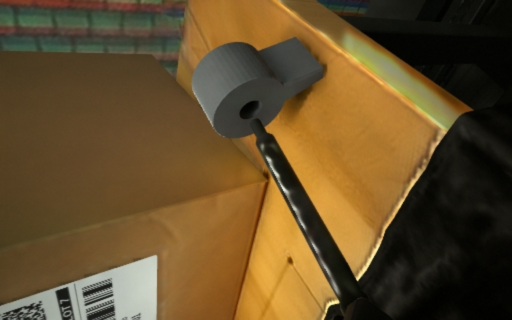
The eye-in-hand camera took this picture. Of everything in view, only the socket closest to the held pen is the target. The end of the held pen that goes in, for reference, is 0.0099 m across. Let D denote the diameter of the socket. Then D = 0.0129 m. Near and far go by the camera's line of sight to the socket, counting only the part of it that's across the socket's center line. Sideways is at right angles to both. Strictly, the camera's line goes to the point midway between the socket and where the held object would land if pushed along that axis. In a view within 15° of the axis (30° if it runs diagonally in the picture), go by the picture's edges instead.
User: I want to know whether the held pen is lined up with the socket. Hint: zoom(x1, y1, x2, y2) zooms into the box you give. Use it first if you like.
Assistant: zoom(200, 70, 300, 170)
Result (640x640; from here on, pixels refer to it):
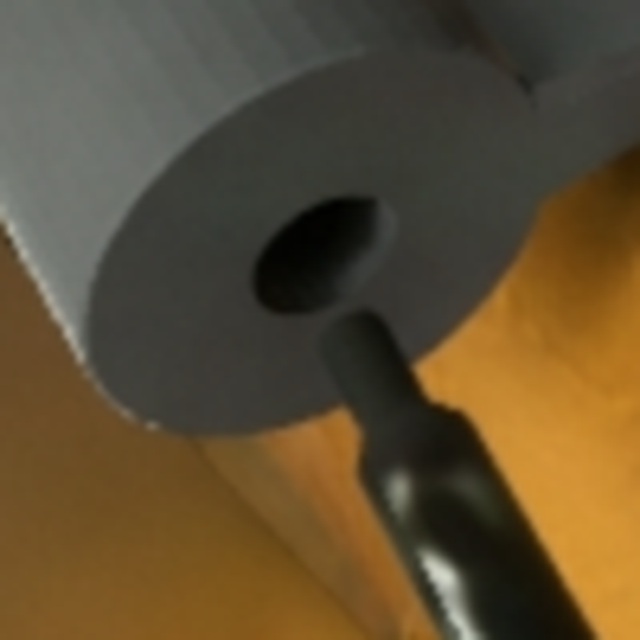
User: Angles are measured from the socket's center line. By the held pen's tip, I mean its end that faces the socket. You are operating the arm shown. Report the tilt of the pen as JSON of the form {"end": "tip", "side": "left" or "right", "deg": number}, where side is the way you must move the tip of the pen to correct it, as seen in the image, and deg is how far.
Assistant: {"end": "tip", "side": "left", "deg": 3.3}
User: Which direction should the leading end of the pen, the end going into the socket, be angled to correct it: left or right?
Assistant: left
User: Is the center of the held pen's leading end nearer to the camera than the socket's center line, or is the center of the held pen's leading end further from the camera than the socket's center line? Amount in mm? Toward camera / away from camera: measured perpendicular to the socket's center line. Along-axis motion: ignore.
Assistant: 0.0 mm
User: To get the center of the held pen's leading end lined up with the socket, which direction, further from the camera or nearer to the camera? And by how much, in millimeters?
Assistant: 0.0 mm
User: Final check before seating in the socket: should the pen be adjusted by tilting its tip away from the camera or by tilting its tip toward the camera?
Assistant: It should be adjusted by tilting its tip 5.1° toward the camera.
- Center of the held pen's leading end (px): [351, 338]
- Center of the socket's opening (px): [324, 256]
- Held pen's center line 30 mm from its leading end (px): [506, 619]
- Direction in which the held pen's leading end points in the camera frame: [-0.37, -0.74, 0.56]
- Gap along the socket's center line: 8.2 mm
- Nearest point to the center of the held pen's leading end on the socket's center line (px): [369, 326]
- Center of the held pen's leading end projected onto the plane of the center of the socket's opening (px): [306, 268]
